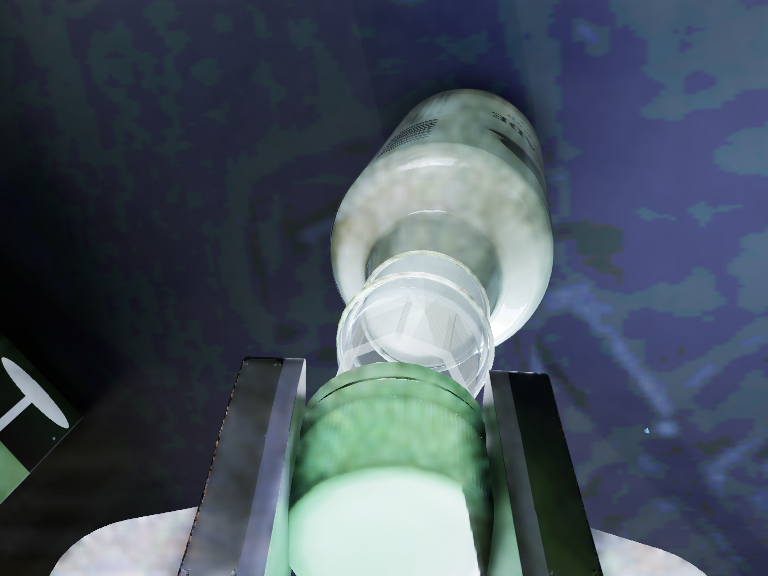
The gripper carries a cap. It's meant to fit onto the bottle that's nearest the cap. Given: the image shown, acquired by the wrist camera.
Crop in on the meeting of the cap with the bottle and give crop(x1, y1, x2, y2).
crop(210, 246, 540, 576)
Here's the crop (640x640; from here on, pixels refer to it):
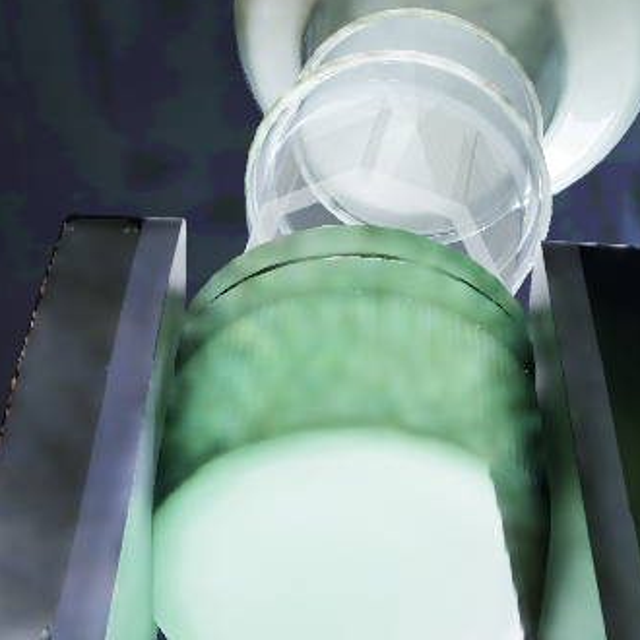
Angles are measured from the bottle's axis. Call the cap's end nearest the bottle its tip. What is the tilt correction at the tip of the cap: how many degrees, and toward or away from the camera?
8° away from the camera
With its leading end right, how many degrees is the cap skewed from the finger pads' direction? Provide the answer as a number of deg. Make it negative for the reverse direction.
0
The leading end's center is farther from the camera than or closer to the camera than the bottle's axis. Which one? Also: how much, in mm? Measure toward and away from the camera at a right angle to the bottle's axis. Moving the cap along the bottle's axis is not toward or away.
0 mm
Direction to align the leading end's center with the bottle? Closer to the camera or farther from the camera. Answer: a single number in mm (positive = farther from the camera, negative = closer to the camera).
0
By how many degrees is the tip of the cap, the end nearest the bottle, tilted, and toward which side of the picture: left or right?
9° to the left
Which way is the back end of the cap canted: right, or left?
It's canted right.
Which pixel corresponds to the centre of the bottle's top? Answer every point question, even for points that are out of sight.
(368, 296)
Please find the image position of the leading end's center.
(355, 375)
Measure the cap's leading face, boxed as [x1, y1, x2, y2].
[172, 222, 541, 511]
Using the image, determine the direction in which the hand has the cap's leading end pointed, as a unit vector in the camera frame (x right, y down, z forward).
[0.03, -0.49, 0.87]
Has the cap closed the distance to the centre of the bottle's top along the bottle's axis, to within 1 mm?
no
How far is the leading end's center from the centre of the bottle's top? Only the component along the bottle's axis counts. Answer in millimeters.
10 mm
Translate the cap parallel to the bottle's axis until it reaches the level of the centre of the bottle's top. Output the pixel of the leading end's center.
(374, 304)
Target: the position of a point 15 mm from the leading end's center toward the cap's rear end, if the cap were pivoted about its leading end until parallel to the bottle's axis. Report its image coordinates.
(321, 504)
